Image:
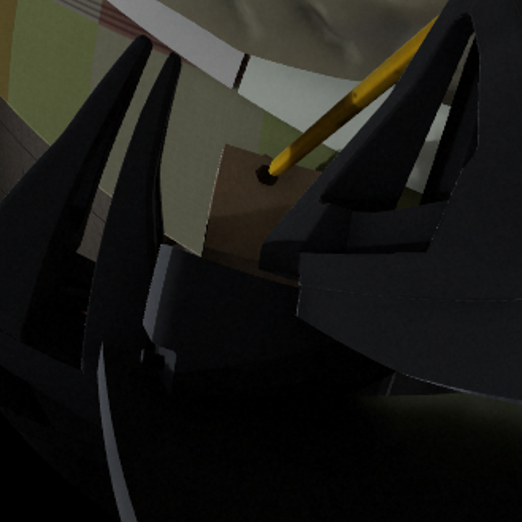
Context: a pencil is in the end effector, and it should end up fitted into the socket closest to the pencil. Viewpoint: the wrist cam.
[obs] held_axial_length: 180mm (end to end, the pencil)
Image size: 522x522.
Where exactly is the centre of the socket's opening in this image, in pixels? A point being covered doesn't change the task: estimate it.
(267, 175)
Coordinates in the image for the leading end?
(272, 172)
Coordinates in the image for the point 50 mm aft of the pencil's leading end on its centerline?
(331, 121)
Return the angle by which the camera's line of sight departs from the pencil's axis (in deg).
33°
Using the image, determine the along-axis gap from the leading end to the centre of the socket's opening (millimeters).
6.9 mm
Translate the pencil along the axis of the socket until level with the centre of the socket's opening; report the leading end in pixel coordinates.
(268, 180)
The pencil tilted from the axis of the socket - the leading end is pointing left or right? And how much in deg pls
left, 13°
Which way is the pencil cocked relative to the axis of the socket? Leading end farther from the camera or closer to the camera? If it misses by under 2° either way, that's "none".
farther
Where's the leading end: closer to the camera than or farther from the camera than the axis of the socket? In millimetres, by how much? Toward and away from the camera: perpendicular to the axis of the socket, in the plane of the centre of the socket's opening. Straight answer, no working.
closer, 2.4 mm
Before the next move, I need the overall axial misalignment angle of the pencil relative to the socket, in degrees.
14°
